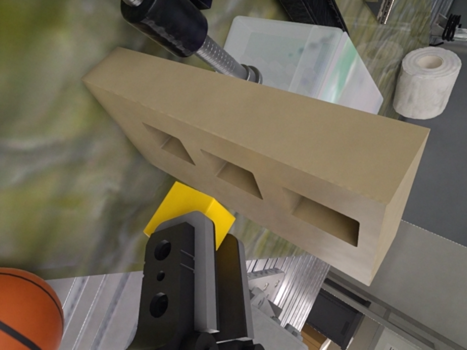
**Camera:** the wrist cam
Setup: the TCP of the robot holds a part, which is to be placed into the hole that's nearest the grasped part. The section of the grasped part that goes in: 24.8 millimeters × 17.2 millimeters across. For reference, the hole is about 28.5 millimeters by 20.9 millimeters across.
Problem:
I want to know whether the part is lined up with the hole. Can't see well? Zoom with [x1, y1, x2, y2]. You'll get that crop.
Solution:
[180, 100, 320, 240]
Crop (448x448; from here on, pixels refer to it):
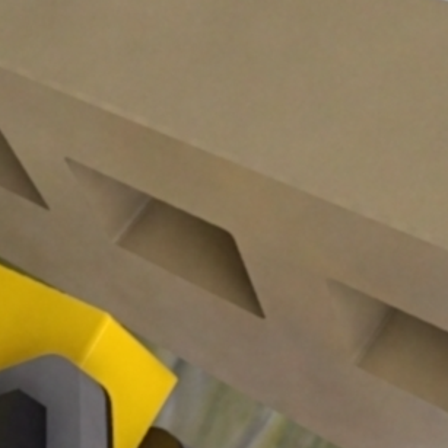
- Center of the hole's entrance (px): [164, 238]
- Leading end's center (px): [80, 317]
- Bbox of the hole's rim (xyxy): [61, 154, 267, 321]
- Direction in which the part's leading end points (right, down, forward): [0.52, -0.81, 0.26]
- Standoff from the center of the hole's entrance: 16 mm
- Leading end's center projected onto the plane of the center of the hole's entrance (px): [154, 227]

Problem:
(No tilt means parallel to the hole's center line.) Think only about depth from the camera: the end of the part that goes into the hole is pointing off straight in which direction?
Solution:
Toward the camera

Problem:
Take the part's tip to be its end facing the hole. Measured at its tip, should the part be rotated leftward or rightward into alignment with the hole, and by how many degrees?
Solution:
Rightward, 6°

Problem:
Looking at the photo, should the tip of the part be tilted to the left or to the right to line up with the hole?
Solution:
To the right.

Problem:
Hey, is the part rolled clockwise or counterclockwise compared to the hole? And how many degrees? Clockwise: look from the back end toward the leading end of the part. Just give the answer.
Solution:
Counterclockwise, 10°

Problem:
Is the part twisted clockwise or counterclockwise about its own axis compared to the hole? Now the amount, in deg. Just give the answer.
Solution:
Counterclockwise, 10°
